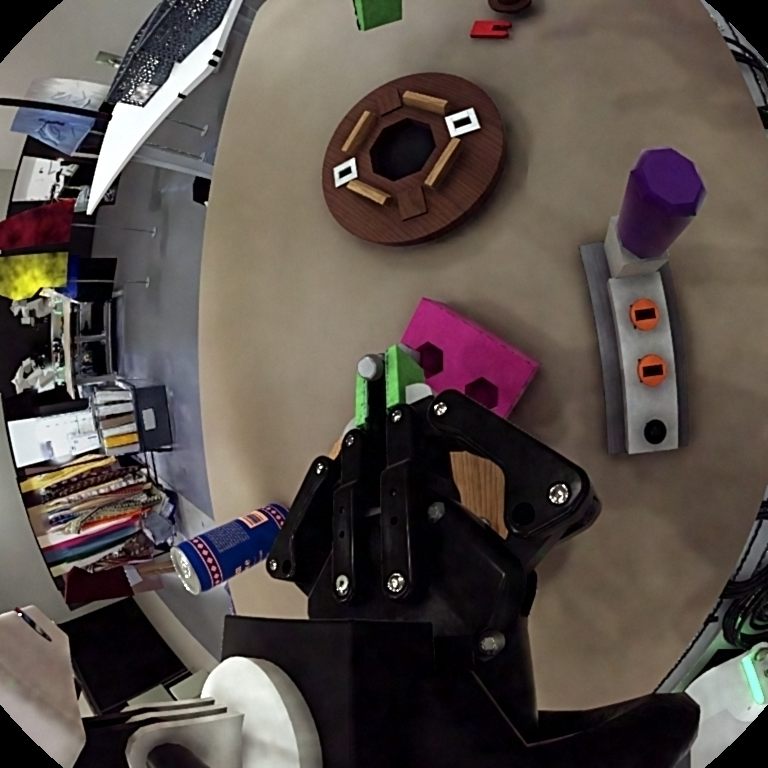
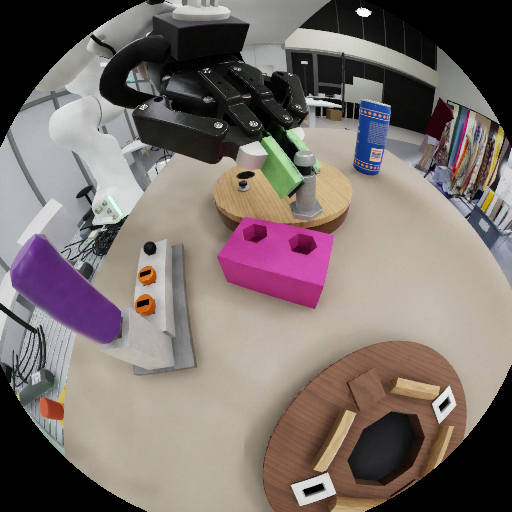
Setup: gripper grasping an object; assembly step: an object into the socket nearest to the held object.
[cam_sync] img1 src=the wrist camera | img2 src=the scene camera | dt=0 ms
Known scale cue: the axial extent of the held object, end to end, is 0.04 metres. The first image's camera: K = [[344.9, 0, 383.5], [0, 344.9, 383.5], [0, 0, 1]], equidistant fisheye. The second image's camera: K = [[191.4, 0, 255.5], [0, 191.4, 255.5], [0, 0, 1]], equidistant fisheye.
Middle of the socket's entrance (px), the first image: (427, 360)
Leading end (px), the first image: (404, 362)
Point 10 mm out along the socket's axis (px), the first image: (420, 361)
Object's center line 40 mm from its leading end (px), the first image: (366, 368)
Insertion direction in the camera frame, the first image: [0.52, -0.11, 0.84]
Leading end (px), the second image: (305, 211)
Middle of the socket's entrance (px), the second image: (302, 243)
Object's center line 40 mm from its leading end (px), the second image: (304, 153)
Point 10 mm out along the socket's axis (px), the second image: (303, 233)
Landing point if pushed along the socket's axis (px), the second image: (302, 243)
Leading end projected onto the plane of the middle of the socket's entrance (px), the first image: (427, 359)

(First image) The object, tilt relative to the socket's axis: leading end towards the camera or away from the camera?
Away

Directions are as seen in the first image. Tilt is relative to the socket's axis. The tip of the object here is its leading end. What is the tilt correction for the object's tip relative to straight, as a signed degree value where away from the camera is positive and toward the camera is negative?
-4°

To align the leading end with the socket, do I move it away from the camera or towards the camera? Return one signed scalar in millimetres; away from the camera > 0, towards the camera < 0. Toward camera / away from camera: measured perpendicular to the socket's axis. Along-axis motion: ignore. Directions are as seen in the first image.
0
